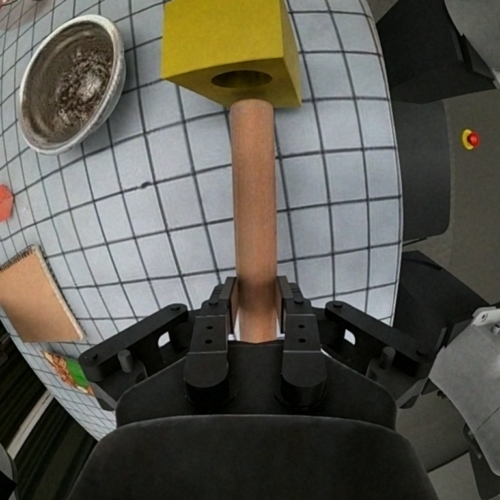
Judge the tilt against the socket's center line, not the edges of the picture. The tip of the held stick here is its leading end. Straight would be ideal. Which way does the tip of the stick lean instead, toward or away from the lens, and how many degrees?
Away from the lens, 8°
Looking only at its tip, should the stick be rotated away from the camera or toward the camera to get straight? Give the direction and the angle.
Toward the camera, 8°
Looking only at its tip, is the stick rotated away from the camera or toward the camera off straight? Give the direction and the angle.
Away from the camera, 8°
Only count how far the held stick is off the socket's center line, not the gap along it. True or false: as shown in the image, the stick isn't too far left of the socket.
True
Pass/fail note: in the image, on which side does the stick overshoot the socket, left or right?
Right
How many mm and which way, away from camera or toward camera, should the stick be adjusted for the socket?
27.2 mm toward the camera.
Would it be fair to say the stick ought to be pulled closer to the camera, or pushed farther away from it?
pulled
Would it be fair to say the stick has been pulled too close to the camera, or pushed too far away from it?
pushed
